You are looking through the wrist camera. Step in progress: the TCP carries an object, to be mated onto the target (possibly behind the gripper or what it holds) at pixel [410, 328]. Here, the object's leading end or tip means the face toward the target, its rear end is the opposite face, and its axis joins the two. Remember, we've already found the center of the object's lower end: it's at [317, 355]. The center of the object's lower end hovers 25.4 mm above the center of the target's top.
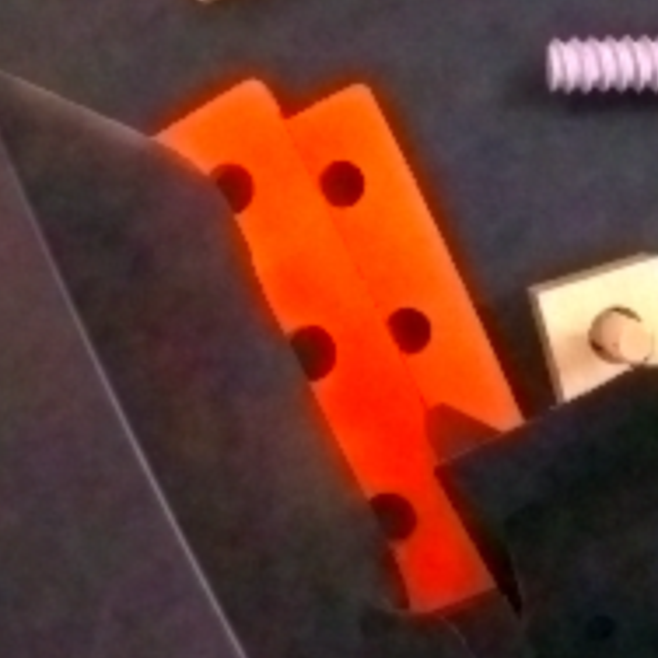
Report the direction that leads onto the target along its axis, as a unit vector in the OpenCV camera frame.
[0.17, -0.09, 0.98]
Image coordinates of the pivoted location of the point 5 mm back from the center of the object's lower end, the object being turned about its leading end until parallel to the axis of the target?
[314, 359]
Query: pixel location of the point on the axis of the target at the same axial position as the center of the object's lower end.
[405, 342]
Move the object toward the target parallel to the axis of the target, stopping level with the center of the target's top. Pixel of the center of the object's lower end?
[333, 340]
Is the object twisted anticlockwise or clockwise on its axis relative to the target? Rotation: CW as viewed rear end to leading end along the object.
anticlockwise
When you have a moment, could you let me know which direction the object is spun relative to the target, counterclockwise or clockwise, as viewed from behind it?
Counterclockwise
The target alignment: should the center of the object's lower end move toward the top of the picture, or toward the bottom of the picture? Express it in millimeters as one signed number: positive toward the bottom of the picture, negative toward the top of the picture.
-3.0
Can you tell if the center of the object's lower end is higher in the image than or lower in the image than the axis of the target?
lower
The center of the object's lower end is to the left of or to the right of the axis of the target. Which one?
left
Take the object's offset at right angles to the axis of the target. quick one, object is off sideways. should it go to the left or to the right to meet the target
to the right
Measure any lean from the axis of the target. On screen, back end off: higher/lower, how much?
Higher, 5.8°
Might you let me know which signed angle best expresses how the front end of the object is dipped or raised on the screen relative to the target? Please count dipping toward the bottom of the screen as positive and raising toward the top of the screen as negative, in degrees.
+5.8°
